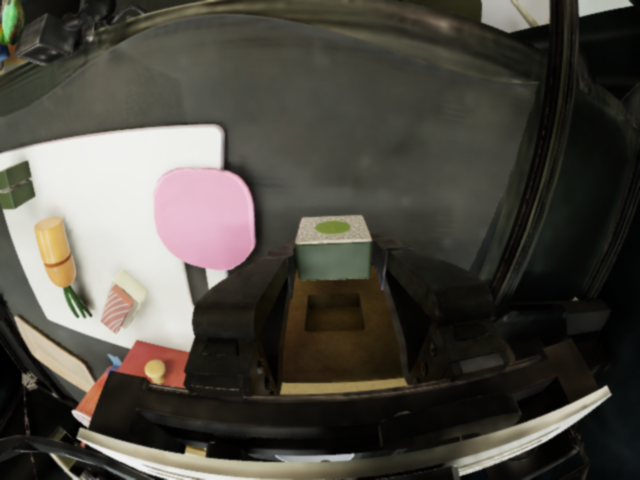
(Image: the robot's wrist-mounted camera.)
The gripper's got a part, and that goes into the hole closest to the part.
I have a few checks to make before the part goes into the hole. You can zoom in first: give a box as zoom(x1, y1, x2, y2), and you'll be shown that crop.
zoom(240, 200, 430, 390)
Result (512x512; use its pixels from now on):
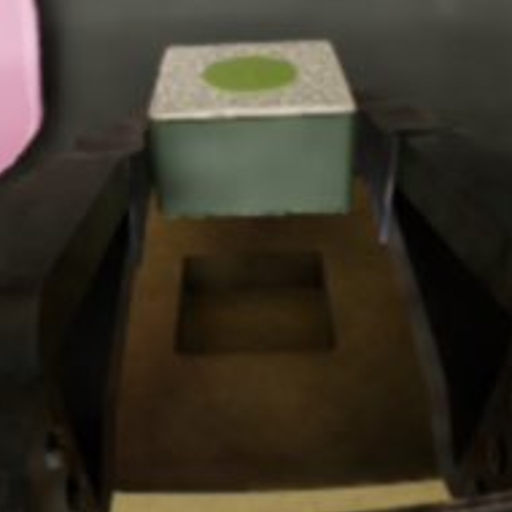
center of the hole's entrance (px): (253,299)
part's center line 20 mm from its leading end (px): (250,79)
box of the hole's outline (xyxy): [172, 250, 337, 355]
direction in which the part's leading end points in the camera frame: [0.05, 0.88, 0.47]
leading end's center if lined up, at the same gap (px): (247,143)
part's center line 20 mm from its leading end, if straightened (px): (249,78)
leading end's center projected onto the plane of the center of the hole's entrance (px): (258,323)
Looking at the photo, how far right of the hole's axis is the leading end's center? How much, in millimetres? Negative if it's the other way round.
1.0
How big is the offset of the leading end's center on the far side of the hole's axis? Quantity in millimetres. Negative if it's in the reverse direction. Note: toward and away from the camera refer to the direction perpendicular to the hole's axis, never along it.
-8.7
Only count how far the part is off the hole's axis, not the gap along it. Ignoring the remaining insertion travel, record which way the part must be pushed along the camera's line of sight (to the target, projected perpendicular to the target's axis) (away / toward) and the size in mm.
Away, 8.7 mm
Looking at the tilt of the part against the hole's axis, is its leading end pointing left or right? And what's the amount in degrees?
left, 1°
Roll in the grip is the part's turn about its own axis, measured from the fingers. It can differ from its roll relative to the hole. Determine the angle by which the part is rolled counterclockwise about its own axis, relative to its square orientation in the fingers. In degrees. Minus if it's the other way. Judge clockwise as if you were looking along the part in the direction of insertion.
-1
